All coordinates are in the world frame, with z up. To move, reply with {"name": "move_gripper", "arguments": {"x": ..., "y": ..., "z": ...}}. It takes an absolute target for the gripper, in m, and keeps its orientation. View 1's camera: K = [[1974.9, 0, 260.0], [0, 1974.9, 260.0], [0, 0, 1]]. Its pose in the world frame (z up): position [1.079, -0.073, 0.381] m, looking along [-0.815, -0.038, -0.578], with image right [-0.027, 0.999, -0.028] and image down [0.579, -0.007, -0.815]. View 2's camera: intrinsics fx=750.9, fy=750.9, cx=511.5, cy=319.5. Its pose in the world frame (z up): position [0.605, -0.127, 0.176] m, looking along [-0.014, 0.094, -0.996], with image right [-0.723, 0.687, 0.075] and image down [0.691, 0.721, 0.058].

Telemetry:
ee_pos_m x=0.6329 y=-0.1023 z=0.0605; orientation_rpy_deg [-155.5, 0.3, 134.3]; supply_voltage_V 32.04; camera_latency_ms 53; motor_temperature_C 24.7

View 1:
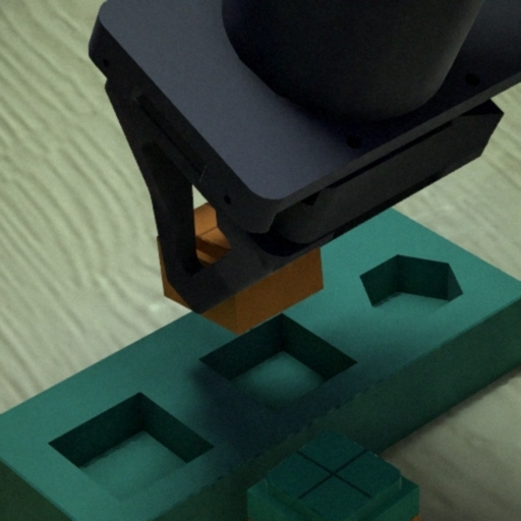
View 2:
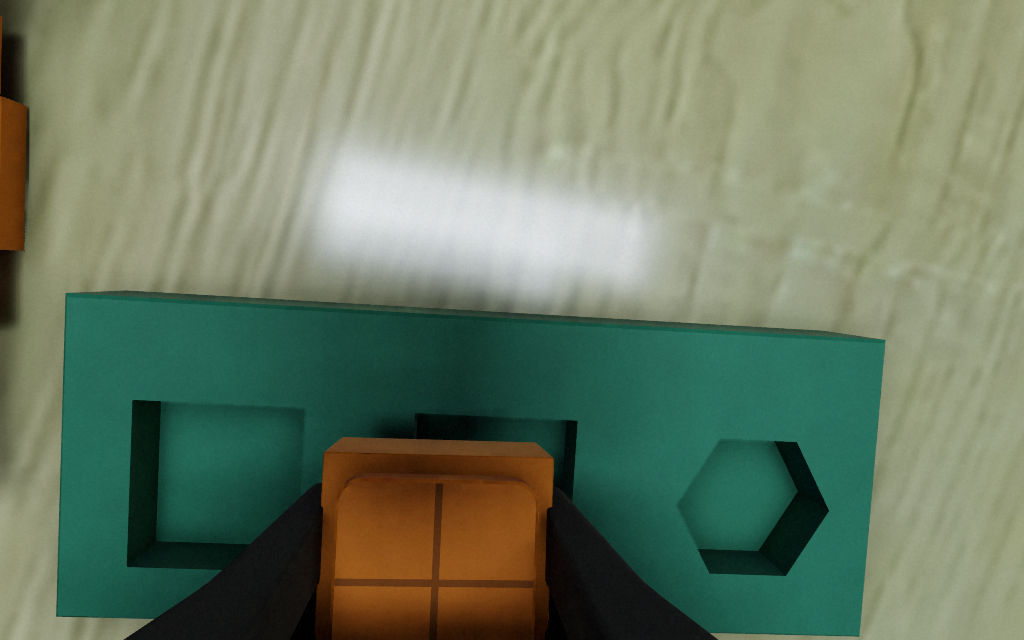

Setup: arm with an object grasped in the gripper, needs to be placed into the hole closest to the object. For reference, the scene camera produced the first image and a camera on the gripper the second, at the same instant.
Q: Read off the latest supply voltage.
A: 32.04 V
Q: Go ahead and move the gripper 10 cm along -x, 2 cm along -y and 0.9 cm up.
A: {"name": "move_gripper", "arguments": {"x": 0.5329, "y": -0.1223, "z": 0.0695}}
